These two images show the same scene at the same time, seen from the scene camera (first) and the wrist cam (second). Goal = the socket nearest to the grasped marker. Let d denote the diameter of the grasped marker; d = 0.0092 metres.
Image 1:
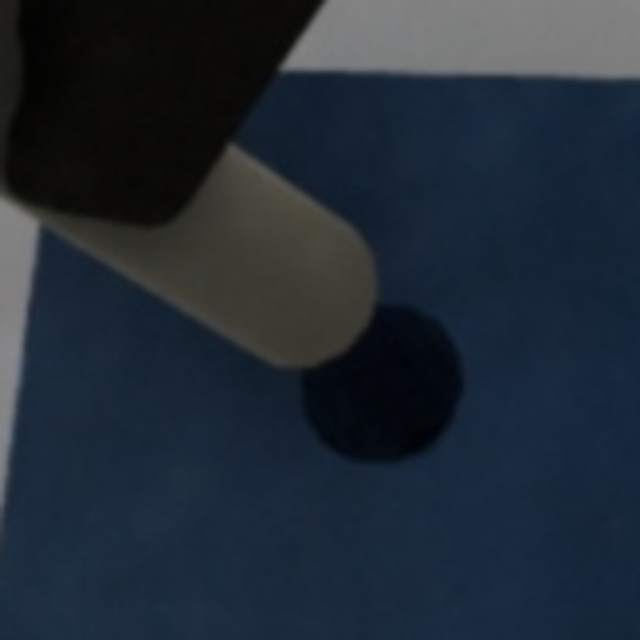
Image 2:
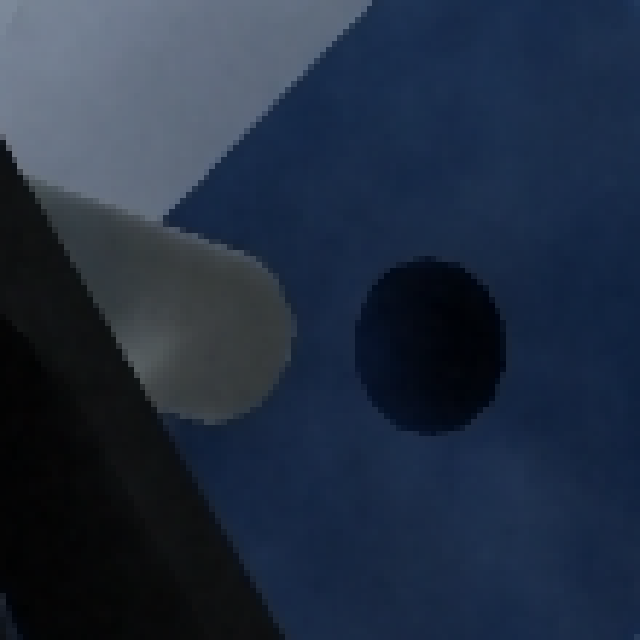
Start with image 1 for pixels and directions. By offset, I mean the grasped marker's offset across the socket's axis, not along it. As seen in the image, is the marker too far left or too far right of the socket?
Too far right
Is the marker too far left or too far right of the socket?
right
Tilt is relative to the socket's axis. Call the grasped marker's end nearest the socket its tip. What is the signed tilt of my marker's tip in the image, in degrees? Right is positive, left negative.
7.4°
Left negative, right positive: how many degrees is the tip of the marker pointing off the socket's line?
7.4°
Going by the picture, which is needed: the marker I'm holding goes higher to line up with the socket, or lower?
higher
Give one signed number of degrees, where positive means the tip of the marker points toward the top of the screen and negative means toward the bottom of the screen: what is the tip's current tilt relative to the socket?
4.1
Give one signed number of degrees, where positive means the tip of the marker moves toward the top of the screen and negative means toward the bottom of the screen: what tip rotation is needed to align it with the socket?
-4.1
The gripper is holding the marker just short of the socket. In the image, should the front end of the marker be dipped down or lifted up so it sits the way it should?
down
